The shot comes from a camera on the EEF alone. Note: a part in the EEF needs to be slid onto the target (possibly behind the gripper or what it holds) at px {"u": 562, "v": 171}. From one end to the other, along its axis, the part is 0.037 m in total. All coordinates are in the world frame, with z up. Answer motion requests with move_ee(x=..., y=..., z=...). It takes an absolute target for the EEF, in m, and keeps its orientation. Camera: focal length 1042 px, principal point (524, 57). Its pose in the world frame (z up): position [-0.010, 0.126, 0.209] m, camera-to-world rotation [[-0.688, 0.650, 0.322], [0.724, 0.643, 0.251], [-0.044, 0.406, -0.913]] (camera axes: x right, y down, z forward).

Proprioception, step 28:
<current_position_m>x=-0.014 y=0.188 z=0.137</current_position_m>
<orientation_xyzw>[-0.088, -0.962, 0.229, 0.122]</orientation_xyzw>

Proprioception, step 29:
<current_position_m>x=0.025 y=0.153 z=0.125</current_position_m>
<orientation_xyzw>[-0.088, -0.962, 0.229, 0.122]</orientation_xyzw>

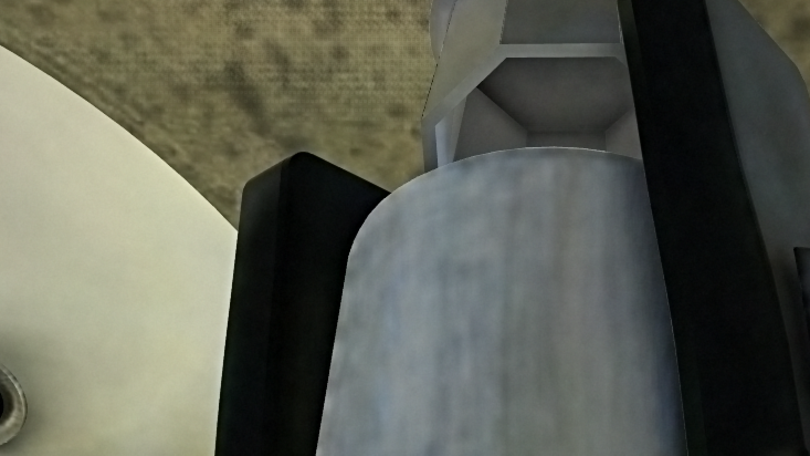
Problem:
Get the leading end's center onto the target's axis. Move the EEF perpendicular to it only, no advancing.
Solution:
move_ee(x=0.025, y=0.153, z=0.125)
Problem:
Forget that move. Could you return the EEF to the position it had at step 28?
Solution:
move_ee(x=-0.014, y=0.188, z=0.137)
